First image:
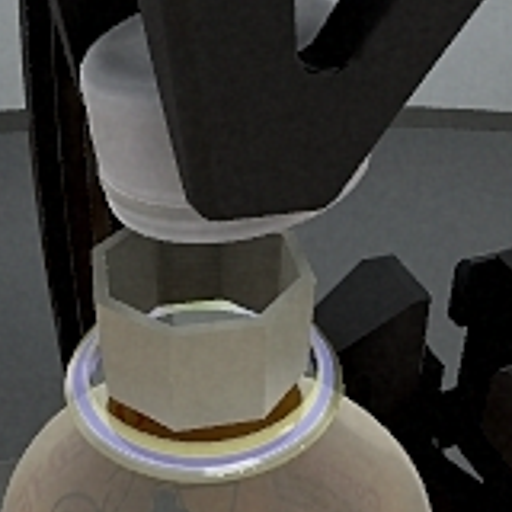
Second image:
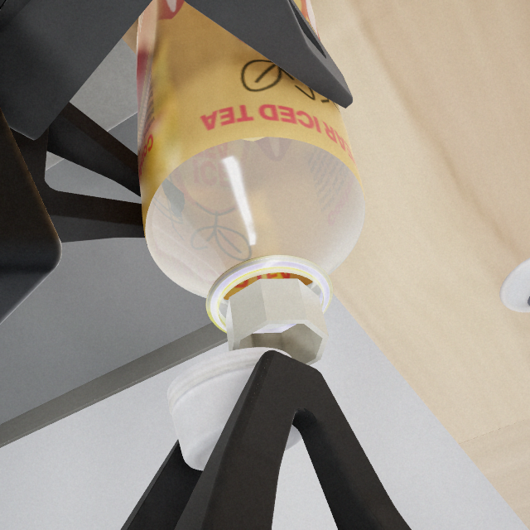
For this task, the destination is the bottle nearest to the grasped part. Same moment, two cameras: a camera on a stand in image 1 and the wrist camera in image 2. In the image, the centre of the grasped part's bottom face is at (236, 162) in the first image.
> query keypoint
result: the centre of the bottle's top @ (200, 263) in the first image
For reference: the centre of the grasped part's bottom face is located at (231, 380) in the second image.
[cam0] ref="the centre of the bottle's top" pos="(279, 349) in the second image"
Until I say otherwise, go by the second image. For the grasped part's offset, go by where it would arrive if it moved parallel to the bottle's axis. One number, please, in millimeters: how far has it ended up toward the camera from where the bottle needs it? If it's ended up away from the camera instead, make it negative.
-1 mm
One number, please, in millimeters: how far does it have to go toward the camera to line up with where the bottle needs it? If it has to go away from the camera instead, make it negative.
+1 mm
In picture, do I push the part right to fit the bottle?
Yes
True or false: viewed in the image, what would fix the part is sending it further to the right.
True
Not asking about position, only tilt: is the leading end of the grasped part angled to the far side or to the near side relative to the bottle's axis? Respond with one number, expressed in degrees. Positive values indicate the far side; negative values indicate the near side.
-9
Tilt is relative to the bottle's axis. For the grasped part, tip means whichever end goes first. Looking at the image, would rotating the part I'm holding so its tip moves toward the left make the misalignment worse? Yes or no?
Yes
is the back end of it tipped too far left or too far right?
right
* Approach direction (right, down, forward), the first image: [-0.15, 0.78, 0.60]
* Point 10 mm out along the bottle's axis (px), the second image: (286, 385)
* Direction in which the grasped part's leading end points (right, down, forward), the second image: [-0.27, -0.79, 0.54]
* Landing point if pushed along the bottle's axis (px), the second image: (229, 360)
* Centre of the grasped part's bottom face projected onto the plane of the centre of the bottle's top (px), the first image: (235, 206)
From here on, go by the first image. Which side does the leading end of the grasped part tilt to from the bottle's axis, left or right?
Right
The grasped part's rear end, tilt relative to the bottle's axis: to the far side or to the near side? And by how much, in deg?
Near side, 3°
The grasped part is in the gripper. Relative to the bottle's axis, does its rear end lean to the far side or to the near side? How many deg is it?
Near side, 3°
